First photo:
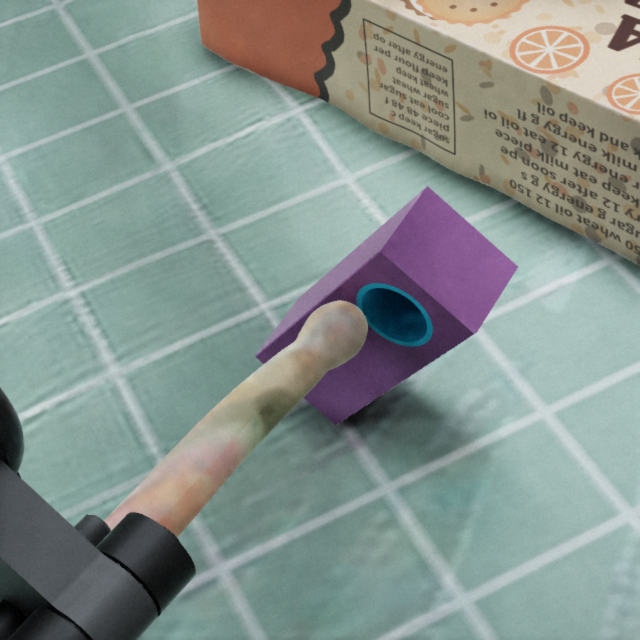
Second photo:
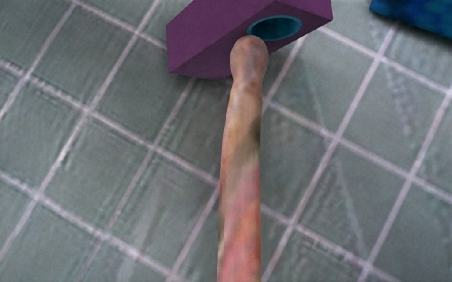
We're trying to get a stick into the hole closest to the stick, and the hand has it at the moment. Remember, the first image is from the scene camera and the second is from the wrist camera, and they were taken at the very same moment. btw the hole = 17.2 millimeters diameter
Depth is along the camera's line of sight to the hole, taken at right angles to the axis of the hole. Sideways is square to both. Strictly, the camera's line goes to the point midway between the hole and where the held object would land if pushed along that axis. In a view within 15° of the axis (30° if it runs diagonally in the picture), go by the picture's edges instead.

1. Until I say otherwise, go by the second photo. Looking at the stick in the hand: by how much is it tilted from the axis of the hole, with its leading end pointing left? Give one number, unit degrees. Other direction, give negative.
-6
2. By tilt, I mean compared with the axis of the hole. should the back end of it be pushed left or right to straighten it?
right
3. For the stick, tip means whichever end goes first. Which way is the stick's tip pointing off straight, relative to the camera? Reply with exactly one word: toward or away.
away
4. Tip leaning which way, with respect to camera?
Away from the camera.
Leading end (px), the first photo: (356, 311)
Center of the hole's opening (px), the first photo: (394, 315)
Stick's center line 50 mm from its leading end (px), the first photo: (224, 450)
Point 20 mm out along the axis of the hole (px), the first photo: (353, 373)
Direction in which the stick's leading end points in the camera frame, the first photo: [0.59, -0.61, 0.52]
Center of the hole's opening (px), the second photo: (274, 29)
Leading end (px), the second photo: (250, 37)
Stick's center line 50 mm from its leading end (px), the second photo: (247, 171)
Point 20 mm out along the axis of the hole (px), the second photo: (280, 80)
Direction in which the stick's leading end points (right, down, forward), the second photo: [0.03, -0.98, 0.19]
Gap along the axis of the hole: 2.1 mm
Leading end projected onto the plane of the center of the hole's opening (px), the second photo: (249, 31)
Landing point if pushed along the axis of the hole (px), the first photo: (360, 305)
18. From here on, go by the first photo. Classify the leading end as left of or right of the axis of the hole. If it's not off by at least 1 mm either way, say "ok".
Left
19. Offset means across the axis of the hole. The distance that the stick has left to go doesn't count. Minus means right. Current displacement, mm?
7.9 mm
